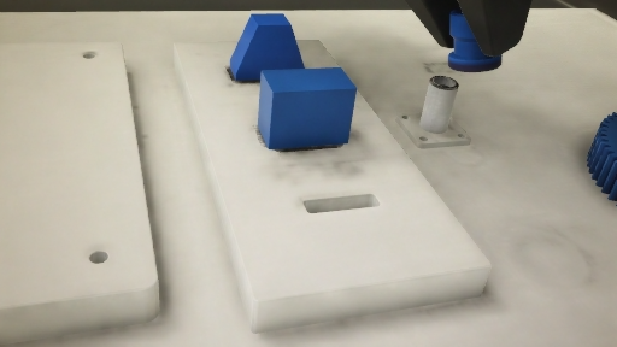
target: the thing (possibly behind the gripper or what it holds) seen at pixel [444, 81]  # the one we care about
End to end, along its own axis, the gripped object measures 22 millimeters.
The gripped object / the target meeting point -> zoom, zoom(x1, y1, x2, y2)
zoom(400, 20, 530, 150)
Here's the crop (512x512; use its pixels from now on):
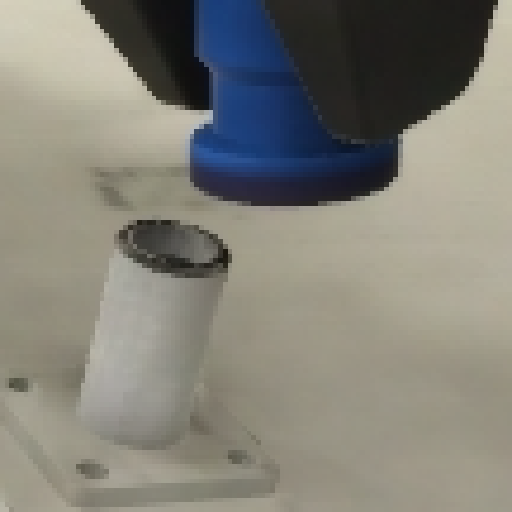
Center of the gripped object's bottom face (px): [292, 179]
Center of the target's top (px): [174, 243]
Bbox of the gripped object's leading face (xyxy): [187, 152, 398, 208]
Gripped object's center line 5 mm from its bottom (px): [294, 108]
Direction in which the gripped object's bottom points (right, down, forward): [0.09, 0.91, 0.41]
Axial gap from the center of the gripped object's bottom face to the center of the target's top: 7 mm
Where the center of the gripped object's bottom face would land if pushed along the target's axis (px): [268, 269]
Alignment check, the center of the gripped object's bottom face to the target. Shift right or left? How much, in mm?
7 mm left
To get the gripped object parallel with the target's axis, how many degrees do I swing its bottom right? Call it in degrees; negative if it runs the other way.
-13
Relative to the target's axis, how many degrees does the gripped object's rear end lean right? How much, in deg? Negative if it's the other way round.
-13
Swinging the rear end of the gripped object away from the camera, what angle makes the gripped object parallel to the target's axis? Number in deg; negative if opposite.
-6
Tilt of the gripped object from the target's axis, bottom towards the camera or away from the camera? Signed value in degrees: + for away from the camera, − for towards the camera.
-6
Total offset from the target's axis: 7 mm
